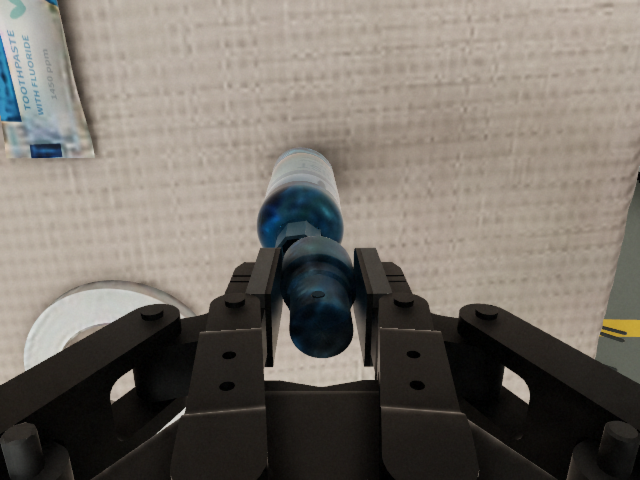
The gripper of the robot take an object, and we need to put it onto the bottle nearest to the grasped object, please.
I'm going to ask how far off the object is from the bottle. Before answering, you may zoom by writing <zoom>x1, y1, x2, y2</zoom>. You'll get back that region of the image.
<zoom>210, 190, 380, 360</zoom>
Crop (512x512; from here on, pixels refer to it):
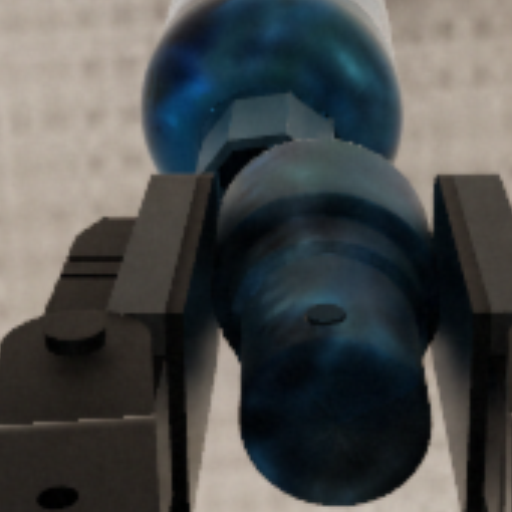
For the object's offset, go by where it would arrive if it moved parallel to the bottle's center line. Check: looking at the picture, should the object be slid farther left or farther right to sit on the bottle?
Farther left
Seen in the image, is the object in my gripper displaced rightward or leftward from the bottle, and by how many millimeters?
Rightward, 6.9 mm
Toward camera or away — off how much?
2.3 mm toward the camera.
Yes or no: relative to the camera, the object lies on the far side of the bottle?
No
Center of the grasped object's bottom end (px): (323, 233)
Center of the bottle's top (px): (267, 204)
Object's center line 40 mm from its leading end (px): (323, 415)
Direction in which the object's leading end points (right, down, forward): [-0.01, -0.35, 0.93]
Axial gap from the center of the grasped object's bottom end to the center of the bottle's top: 0.0141 m
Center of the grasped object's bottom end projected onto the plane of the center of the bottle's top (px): (322, 188)
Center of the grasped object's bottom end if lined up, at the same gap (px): (263, 250)
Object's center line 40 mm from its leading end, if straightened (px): (327, 410)
